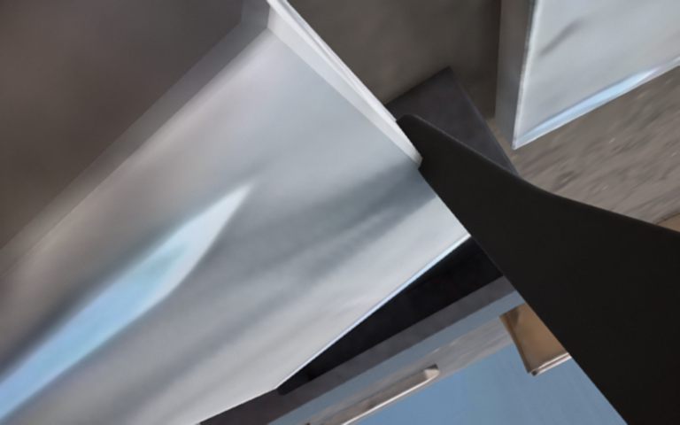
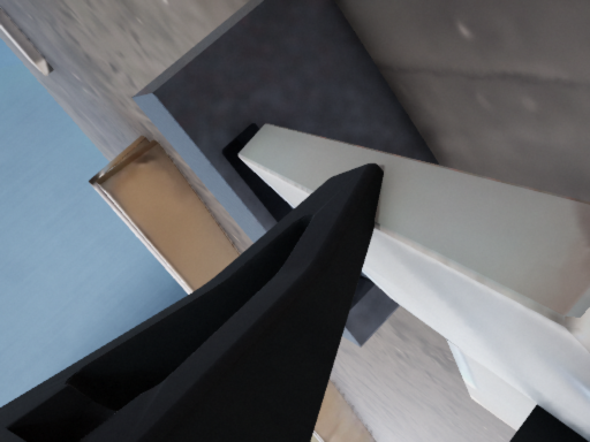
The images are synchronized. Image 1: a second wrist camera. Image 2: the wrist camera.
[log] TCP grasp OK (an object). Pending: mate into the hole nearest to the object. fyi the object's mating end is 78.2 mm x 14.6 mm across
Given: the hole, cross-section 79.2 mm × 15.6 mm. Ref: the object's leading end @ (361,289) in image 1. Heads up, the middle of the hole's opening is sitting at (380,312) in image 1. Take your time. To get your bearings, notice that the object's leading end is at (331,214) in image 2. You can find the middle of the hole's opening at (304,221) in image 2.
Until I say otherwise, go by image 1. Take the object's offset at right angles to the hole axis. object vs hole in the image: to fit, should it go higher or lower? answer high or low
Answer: low
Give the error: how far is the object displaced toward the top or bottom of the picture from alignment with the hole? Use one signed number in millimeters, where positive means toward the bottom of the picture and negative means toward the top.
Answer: -4.2 mm
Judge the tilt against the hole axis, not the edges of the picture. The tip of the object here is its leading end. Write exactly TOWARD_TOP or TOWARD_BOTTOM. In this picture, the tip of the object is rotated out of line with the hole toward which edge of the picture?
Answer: TOWARD_TOP
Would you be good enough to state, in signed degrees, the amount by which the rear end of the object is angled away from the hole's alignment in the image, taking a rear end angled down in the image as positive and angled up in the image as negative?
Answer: +7°
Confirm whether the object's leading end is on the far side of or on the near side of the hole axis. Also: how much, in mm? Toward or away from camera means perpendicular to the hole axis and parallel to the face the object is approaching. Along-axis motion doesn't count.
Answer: 4.5 mm to the far side
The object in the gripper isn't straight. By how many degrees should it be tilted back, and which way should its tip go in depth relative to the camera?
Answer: 5°, tip toward the camera
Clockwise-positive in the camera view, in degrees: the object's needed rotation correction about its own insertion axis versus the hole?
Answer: 8°
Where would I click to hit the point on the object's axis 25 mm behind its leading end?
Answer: (335,292)
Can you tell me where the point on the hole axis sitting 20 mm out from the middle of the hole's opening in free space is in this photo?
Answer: (361,306)
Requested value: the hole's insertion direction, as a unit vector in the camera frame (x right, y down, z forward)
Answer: [0.32, 0.23, 0.92]
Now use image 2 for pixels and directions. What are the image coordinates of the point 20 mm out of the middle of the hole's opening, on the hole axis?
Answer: (330,230)
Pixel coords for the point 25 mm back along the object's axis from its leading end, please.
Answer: (359,229)
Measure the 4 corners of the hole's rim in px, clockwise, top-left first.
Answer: (220,151), (253,121), (376,282), (349,311)
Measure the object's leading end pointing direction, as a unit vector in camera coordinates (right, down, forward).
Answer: [-0.29, -0.20, 0.94]
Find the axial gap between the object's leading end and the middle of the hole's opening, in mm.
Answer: 11.2
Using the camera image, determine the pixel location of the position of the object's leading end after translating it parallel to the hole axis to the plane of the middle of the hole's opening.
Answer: (316,210)
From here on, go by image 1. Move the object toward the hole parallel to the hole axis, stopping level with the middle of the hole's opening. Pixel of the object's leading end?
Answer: (372,294)
